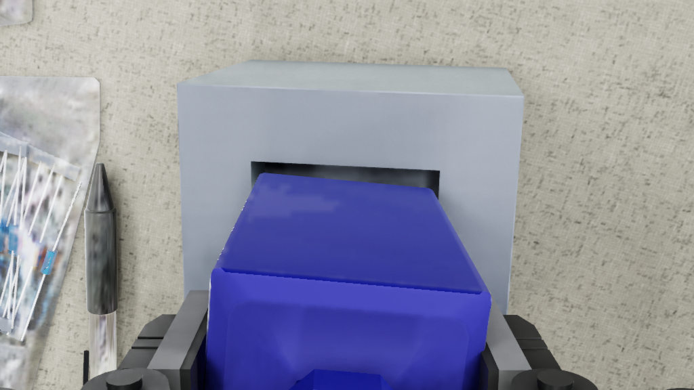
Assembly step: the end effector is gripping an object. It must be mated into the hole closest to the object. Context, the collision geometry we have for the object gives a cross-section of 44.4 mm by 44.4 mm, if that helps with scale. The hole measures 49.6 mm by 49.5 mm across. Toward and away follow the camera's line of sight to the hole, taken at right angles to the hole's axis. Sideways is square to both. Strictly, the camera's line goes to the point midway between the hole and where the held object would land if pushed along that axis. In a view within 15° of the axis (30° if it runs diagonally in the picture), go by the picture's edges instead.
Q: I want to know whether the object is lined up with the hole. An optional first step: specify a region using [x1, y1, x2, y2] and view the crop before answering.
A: [160, 10, 540, 390]
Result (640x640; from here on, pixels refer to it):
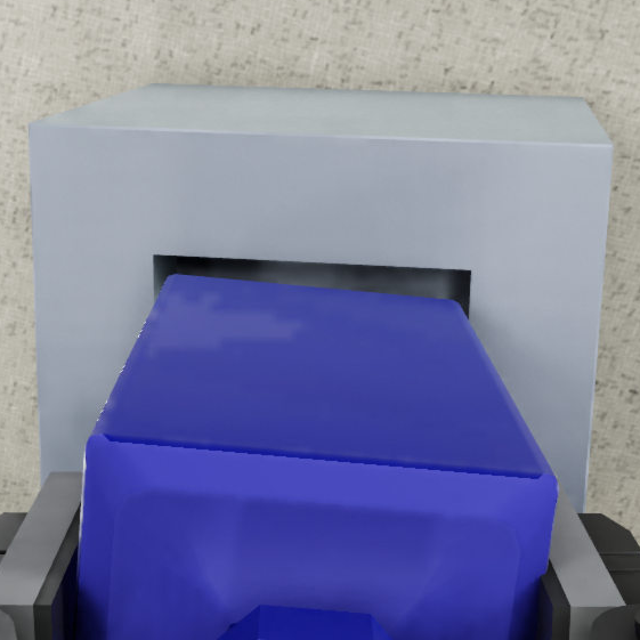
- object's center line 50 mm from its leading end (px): (301, 558)
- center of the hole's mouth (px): (306, 414)
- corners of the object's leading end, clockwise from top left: (165, 271), (461, 299), (427, 573), (145, 549)
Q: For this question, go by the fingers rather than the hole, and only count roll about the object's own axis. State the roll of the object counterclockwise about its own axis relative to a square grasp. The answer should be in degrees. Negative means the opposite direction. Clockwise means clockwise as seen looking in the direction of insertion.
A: -5
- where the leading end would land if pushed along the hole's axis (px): (305, 413)
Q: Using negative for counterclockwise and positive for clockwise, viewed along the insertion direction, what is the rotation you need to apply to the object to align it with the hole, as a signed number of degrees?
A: -4°
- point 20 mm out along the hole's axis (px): (287, 459)
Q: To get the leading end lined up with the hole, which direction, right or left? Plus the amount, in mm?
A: right, 0.2 mm
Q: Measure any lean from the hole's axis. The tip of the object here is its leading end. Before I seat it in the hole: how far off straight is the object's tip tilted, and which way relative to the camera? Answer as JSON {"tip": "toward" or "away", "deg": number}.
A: {"tip": "away", "deg": 5}
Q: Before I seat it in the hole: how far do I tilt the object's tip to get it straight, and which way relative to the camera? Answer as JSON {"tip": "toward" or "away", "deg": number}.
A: {"tip": "toward", "deg": 5}
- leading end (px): (300, 426)
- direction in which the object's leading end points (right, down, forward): [-0.01, -0.22, 0.98]
